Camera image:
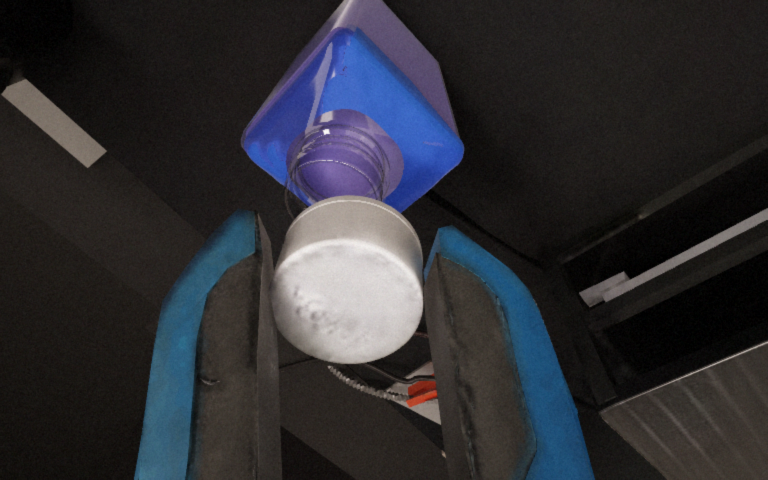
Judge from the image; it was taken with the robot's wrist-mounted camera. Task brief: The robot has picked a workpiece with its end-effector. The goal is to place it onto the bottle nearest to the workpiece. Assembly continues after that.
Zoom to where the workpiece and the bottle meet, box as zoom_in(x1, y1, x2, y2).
zoom_in(270, 100, 520, 350)
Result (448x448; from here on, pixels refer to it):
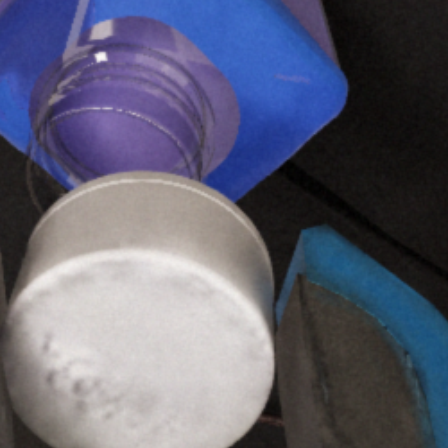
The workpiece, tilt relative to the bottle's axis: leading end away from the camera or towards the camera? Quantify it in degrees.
away, 5 degrees
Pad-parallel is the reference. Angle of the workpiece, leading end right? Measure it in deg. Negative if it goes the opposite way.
5
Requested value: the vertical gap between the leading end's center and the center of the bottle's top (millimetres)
29 mm
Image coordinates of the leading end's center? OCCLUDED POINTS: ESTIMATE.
(147, 284)
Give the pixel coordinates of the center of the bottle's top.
(110, 185)
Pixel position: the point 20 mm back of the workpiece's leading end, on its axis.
(136, 359)
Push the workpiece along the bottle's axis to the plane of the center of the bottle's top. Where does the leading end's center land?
(159, 192)
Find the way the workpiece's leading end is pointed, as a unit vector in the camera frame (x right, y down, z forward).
[0.02, -0.49, 0.87]
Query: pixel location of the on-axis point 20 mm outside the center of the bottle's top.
(97, 245)
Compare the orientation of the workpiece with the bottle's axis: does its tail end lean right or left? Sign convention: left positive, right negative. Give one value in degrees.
1
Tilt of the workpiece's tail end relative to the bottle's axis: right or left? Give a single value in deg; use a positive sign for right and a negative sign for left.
-1
